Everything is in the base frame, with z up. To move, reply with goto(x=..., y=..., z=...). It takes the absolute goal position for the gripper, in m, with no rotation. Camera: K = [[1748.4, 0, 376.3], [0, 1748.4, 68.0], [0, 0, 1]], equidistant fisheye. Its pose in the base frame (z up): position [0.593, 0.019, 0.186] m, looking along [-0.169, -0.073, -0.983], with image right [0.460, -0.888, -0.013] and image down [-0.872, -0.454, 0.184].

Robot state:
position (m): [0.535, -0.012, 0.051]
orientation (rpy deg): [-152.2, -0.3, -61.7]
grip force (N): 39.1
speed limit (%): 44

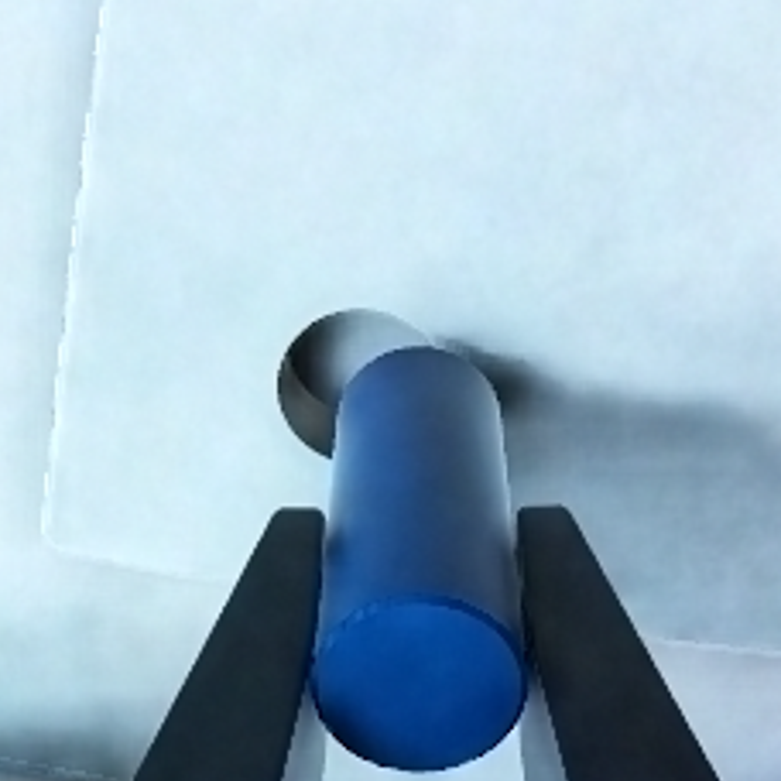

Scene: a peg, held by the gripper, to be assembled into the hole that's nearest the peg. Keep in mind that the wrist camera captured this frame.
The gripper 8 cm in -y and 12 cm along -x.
goto(x=0.415, y=-0.092, z=0.051)
